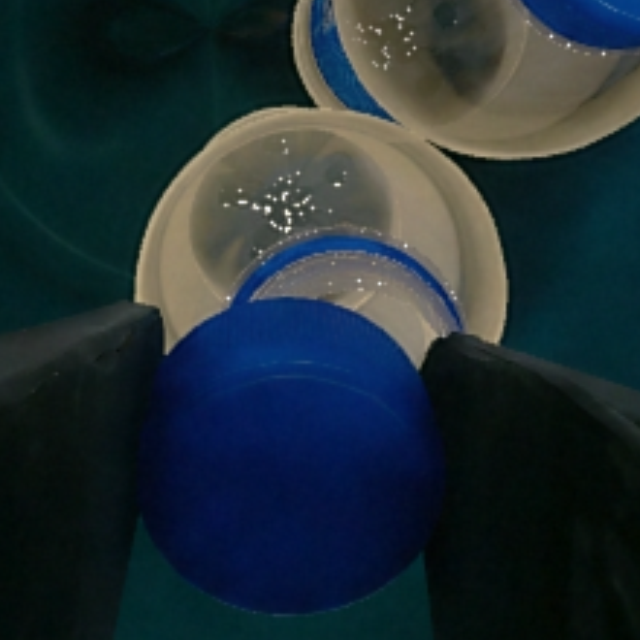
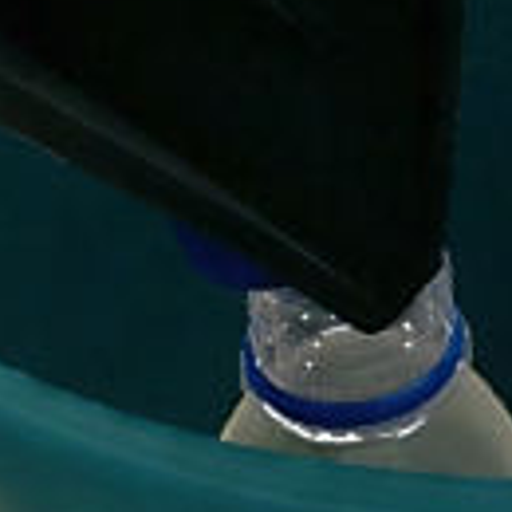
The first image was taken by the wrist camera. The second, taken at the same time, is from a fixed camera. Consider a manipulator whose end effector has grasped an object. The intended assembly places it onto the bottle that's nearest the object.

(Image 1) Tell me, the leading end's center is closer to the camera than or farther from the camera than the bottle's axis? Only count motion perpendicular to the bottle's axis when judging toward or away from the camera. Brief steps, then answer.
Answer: Image 1: leading end at [285, 429], bottle at [353, 387]
Image 2: leading end at [291, 206], bottle at [346, 259]
Let g be the gap along the axis, d the offset away from image 1's camera, and s the offset to the right in image 1
s ≈ -8.1 mm
In image 1 it looks 1.8 mm out along the axis: 0.28 g + 0.95 d + 0.12 s = 1.8
In image 2 it looks 7.7 mm out along the axis: 0.81 g - 0.39 d - 0.44 s = 7.7
Solving: g = 5.7 mm, d = 1.2 mm
Final answer: farther

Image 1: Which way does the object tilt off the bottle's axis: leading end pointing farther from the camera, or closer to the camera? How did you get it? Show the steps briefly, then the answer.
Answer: Leading end at [285, 429]
10 mm back along its center line: [290, 479]
If it were straight, that would be at [289, 461]
The difference has a component of 18.7 px farther from the camera
At about 9.91 px/mm, that's 18.7 / 9.91 = 1.9 mm
Its rear end leans asin(1.9 / 10) = 11° that way, so its leading end points closer to the camera
Final answer: closer

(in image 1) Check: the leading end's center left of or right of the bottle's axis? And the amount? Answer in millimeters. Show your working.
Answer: Leading end at [285, 429], bottle at [353, 387]
Gap along the axis ≈ 5.7 mm
Pushed straight on, it lands at [284, 414]
Its miss has a component of 73.4 px left
Scale that way ≈ 9.02 px/mm
Offset = 73.4 / 9.02 = 8.1 mm
Final answer: left, 8.1 mm

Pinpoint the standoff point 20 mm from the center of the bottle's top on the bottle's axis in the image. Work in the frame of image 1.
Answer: [374, 444]

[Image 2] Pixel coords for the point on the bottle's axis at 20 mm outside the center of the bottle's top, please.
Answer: [328, 122]

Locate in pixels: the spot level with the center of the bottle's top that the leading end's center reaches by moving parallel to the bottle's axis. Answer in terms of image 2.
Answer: [296, 242]

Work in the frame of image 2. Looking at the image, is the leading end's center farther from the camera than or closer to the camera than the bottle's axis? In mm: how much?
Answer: farther, 5.4 mm
